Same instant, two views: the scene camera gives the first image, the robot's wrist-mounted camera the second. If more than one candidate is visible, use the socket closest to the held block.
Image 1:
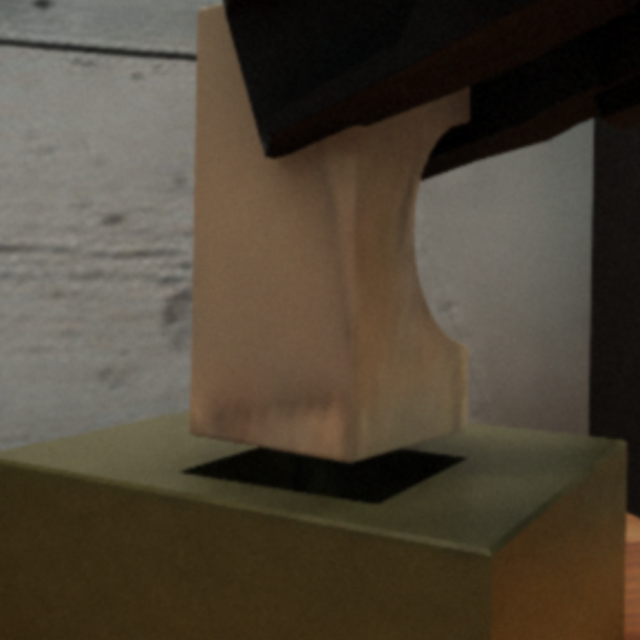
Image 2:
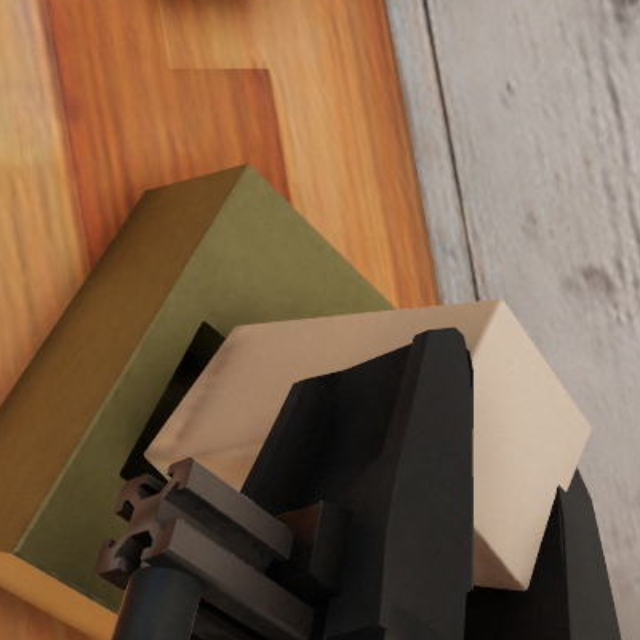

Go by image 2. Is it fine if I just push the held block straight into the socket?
No. Roll the held block 9 degrees anticlockwise, as seen from its back end. Then guide it straight in.
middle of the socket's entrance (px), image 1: (329, 464)
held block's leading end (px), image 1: (331, 433)
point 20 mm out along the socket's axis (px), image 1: (332, 330)
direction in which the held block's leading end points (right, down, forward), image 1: [-0.01, 1.00, 0.00]
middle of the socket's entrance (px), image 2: (223, 439)
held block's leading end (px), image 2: (239, 440)
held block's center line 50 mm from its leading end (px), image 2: (445, 440)
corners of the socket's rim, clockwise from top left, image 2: (203, 320), (313, 411), (243, 560), (115, 473)
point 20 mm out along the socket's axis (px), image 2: (294, 440)
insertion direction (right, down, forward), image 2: [-0.76, 0.16, 0.63]
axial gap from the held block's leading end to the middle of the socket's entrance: 0.5 cm
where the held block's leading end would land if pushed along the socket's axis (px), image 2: (224, 440)
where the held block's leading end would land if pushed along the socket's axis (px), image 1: (330, 464)
